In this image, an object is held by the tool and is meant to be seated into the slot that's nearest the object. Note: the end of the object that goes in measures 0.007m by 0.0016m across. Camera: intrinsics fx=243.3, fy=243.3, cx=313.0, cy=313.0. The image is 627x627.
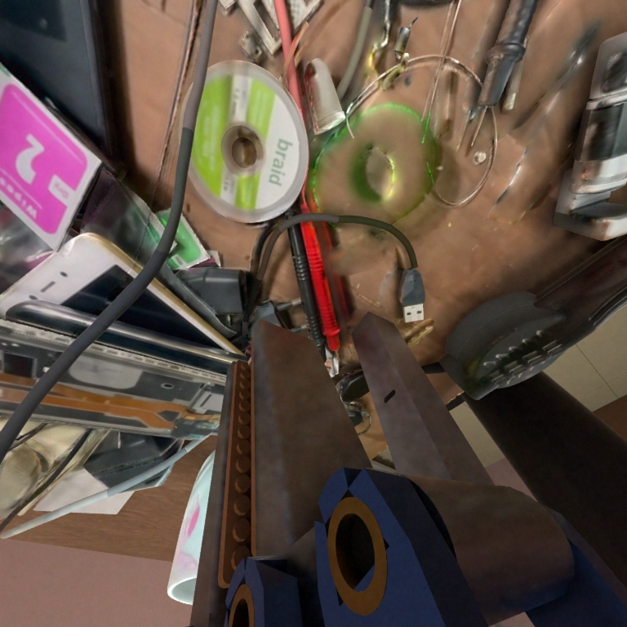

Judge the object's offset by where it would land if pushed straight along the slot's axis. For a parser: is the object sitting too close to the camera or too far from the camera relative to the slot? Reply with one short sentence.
It is too close to the camera.
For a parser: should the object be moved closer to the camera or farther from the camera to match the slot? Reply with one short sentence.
It should be moved farther from the camera.
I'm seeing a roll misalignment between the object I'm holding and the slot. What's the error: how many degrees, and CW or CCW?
9° CCW
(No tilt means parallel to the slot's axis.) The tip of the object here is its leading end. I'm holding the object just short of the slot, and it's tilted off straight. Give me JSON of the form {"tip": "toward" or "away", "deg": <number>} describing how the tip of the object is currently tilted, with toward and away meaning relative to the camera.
{"tip": "away", "deg": 11}
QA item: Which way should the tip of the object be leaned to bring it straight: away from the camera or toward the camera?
The tip should be leaned 11° toward the camera.
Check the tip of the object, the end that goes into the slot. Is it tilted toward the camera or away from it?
Away from it
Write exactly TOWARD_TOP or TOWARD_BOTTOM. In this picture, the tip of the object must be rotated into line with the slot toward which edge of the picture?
TOWARD_BOTTOM
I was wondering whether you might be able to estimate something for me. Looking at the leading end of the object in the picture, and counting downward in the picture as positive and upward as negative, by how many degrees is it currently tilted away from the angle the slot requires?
-8°
